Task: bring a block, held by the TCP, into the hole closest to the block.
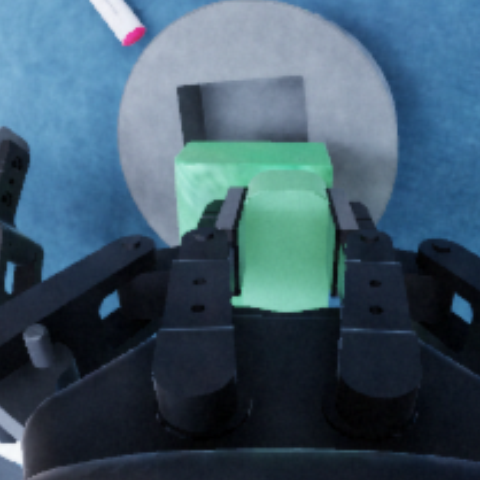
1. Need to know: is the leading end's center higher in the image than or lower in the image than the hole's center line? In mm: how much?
Lower, 24.4 mm
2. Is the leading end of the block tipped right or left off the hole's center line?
Left
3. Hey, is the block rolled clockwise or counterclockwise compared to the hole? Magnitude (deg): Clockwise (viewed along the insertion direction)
Clockwise, 6°
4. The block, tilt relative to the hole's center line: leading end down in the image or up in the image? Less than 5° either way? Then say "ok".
ok
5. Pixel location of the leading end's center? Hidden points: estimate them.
[256, 211]
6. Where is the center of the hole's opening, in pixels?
[244, 151]
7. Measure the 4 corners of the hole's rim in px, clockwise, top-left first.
[176, 86], [303, 74], [314, 218], [194, 217]
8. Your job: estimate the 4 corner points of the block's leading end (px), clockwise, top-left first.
[187, 141], [325, 141], [320, 274], [196, 271]
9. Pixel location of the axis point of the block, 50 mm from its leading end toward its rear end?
[247, 263]
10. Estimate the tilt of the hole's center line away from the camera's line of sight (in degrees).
23°
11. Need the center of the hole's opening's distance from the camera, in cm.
21.3 cm
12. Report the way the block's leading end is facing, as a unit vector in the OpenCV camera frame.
[0.02, -0.31, 0.95]
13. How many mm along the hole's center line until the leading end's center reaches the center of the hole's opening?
Unclear from this far: roughly 0 to 19 mm. A closer look would help.
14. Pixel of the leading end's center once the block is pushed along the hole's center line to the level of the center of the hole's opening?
[263, 202]
